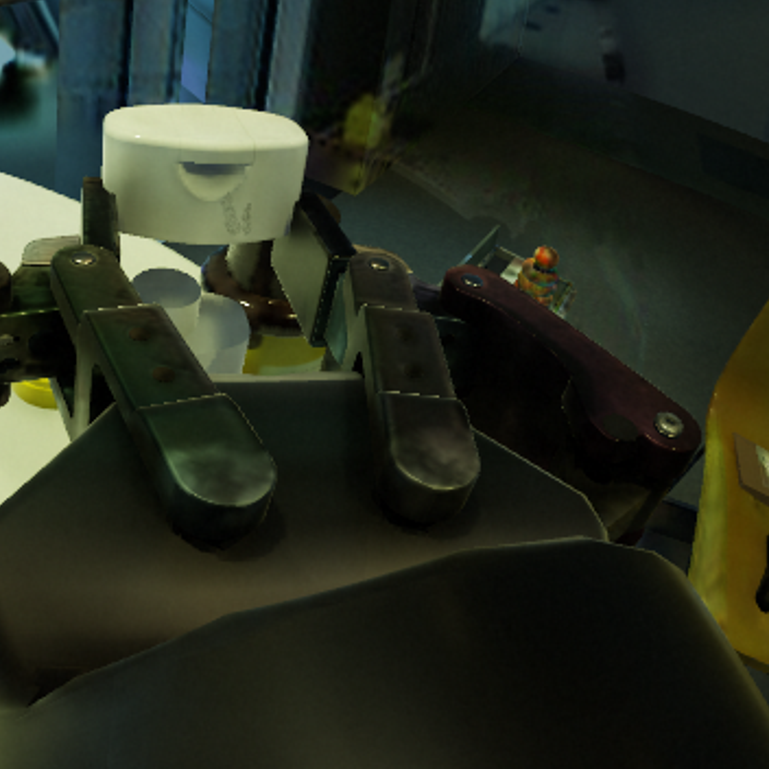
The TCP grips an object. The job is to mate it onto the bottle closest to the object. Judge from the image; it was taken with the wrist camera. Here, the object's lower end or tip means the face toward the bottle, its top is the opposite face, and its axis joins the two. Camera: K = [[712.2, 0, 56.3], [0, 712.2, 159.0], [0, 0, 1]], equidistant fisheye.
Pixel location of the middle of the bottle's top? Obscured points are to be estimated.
(166, 286)

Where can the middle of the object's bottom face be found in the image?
(197, 215)

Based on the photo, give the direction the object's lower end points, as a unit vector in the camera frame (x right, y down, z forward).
[-0.02, 0.93, 0.36]

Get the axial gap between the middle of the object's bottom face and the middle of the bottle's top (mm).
21.1 mm

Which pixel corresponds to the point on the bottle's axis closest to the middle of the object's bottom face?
(173, 213)

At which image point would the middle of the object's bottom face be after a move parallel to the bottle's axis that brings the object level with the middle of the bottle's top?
(188, 289)

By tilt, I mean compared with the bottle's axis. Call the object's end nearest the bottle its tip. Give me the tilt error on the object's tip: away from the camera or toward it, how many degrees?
Toward the camera, 3.6°

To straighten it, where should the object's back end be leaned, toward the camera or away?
It should be leaned toward the camera.
